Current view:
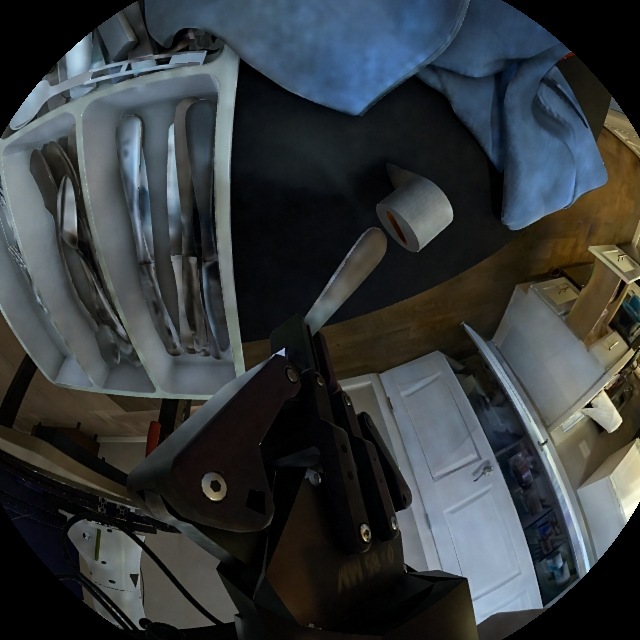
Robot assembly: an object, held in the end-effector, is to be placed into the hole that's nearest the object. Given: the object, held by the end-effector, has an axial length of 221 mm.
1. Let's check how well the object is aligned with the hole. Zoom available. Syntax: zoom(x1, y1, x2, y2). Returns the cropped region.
zoom(270, 170, 410, 310)
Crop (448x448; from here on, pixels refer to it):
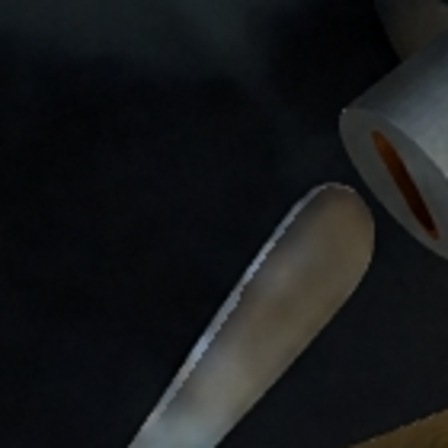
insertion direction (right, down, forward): [0.75, -0.65, -0.11]
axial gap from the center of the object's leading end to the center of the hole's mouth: 8.8 mm
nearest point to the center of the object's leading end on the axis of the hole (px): (373, 215)
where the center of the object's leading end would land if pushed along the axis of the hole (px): (396, 174)
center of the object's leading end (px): (362, 202)
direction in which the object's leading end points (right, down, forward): [0.61, -0.78, 0.12]

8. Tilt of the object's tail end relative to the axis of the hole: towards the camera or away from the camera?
towards

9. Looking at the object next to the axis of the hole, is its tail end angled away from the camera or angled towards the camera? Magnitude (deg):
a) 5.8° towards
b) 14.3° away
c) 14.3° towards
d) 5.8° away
c
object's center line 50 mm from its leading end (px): (197, 409)

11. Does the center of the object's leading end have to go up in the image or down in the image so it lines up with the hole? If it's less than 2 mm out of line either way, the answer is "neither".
down

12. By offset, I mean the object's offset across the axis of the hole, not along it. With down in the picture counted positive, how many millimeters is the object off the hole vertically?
-3.1 mm
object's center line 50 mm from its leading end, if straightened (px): (156, 379)

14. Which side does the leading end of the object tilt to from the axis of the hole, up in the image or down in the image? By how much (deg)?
up, 9.6°

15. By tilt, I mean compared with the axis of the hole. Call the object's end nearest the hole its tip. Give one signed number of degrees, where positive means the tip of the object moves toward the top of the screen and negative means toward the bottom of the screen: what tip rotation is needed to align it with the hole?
-9.6
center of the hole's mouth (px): (406, 187)
